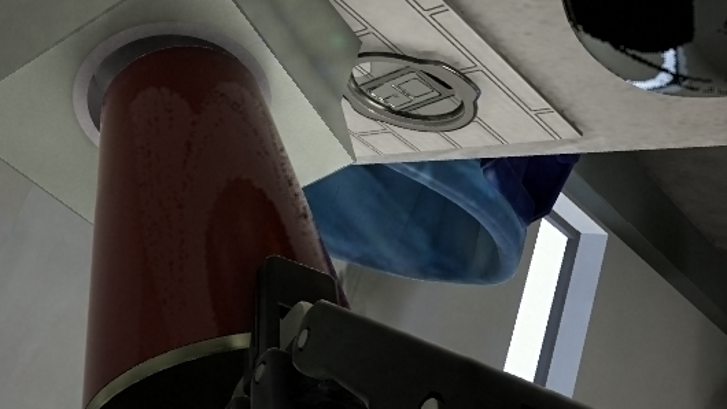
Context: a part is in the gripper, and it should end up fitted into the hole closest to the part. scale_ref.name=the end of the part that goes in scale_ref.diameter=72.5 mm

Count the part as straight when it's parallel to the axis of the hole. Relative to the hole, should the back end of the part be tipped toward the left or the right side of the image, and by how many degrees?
Toward the left side, 5 degrees

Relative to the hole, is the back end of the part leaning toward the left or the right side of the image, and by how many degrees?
Toward the right side, 5 degrees

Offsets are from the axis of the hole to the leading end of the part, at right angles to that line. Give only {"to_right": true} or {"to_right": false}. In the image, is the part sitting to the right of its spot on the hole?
{"to_right": true}
